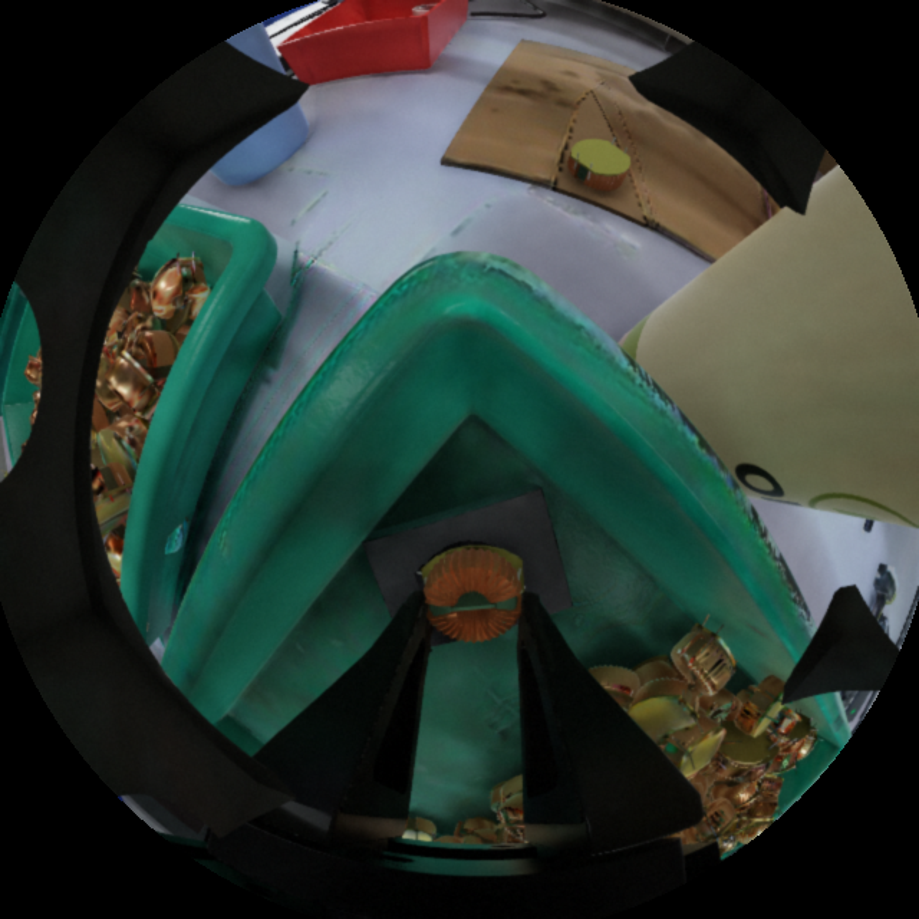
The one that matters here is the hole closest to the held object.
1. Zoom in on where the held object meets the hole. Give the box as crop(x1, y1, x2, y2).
crop(400, 450, 590, 640)
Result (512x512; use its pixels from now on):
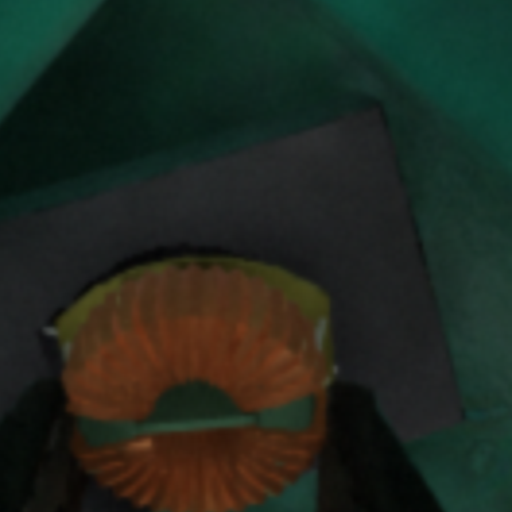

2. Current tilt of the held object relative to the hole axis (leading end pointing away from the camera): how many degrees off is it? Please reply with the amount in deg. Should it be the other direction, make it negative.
-9

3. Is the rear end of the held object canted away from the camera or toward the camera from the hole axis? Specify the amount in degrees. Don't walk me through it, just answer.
Away, 9°

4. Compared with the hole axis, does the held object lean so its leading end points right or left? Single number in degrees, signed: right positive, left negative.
2

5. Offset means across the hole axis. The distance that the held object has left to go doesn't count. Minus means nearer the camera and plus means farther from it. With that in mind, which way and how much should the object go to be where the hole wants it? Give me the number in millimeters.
+2 mm

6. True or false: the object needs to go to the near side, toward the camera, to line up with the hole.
False
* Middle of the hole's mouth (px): (187, 358)
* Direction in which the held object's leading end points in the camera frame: [0.07, -0.18, 0.98]
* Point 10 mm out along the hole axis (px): (186, 389)
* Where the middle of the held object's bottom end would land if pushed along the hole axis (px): (195, 343)
